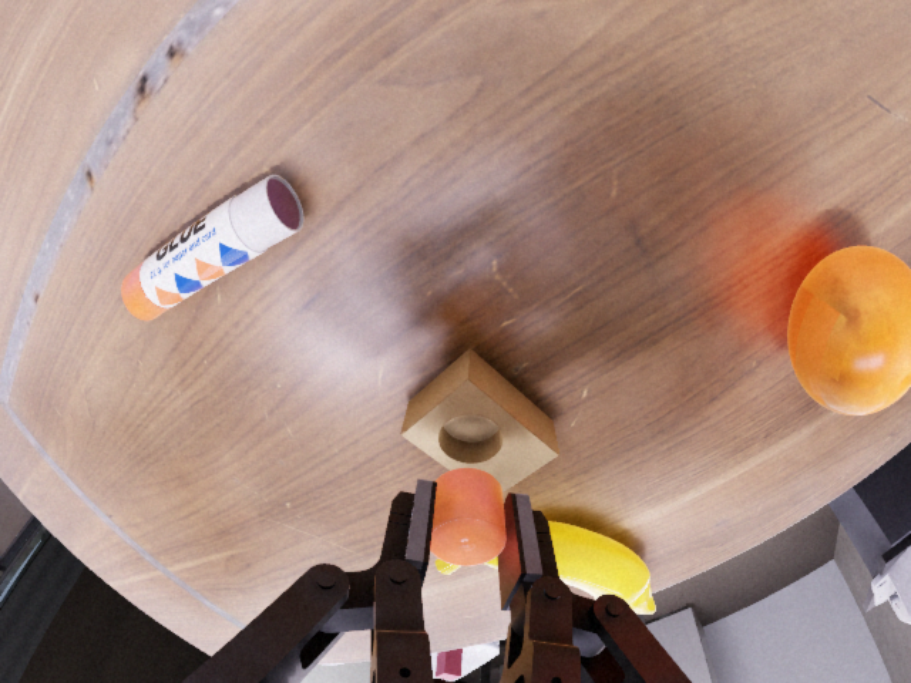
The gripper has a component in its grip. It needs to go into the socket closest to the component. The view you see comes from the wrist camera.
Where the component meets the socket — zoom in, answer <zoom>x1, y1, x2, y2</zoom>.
<zoom>390, 360, 590, 560</zoom>
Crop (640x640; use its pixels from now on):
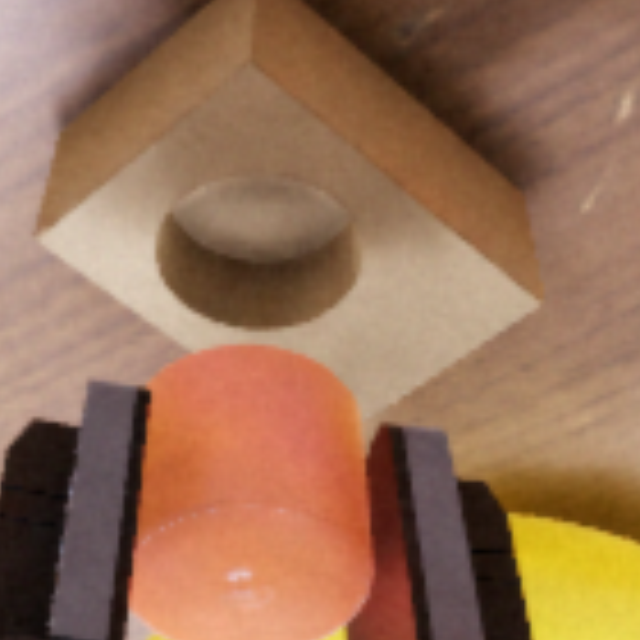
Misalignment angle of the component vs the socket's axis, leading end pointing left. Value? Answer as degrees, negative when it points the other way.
+2
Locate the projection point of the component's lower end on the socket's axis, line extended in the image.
(249, 431)
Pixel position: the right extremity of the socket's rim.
(362, 260)
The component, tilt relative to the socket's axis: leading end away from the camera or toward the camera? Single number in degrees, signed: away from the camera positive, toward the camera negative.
+6
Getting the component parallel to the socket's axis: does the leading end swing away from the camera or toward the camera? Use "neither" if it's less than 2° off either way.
toward
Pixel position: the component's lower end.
(245, 431)
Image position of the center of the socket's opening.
(258, 256)
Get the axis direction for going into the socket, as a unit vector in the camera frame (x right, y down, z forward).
[0.06, -0.46, 0.88]
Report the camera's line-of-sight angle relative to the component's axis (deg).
42
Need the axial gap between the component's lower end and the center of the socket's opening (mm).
32
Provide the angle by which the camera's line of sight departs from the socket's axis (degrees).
41
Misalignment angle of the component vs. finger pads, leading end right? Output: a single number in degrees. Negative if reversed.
0
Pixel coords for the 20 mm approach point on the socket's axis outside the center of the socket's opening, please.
(253, 359)
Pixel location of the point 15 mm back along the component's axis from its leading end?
(245, 520)
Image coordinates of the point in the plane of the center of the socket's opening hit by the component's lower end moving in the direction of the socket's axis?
(255, 256)
